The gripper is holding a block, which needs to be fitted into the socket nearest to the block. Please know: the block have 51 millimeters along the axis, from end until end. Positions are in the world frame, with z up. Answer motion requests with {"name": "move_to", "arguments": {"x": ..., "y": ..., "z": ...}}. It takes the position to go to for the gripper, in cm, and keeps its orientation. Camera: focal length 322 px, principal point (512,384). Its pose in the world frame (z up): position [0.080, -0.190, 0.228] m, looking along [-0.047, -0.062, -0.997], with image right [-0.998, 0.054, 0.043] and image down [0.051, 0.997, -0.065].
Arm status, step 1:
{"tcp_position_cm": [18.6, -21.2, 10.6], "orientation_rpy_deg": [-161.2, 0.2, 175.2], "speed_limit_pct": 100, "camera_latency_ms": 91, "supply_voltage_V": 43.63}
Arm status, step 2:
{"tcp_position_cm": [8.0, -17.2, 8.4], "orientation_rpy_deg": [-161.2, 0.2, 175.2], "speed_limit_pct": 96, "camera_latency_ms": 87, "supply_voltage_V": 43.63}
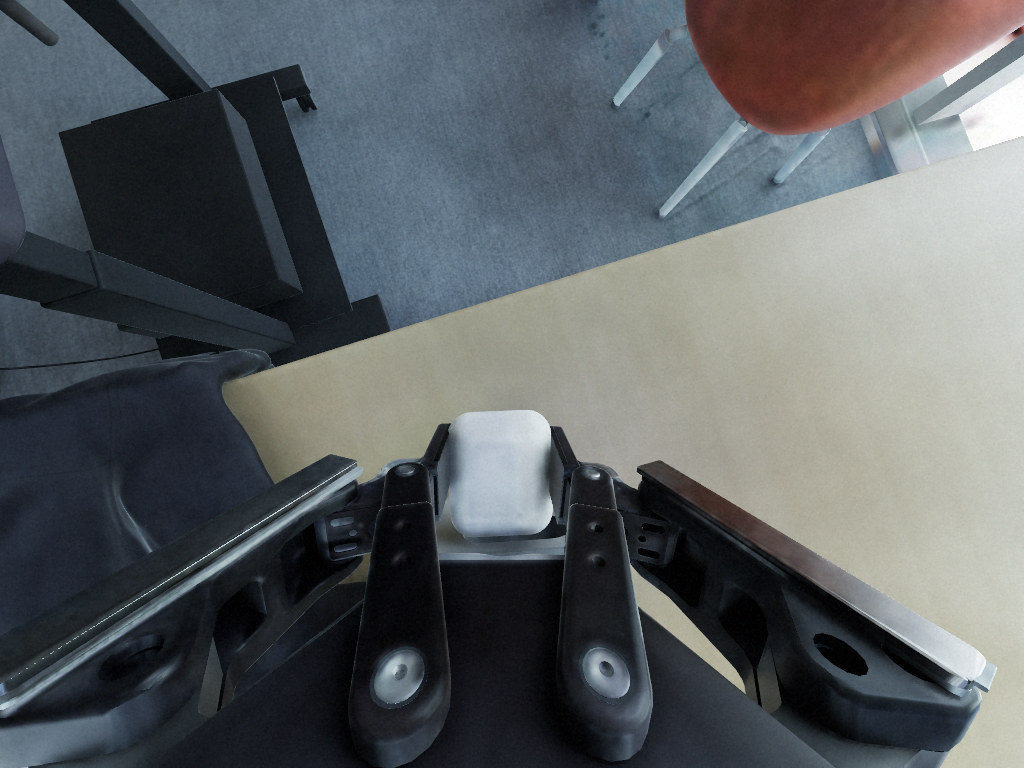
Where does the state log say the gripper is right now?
[8.0, -17.2, 8.4]
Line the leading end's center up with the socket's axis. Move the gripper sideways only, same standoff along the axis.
{"name": "move_to", "arguments": {"x": 7.3, "y": -17.2, "z": 7.9}}
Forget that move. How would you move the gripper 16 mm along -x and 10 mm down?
{"name": "move_to", "arguments": {"x": 6.4, "y": -17.2, "z": 7.4}}
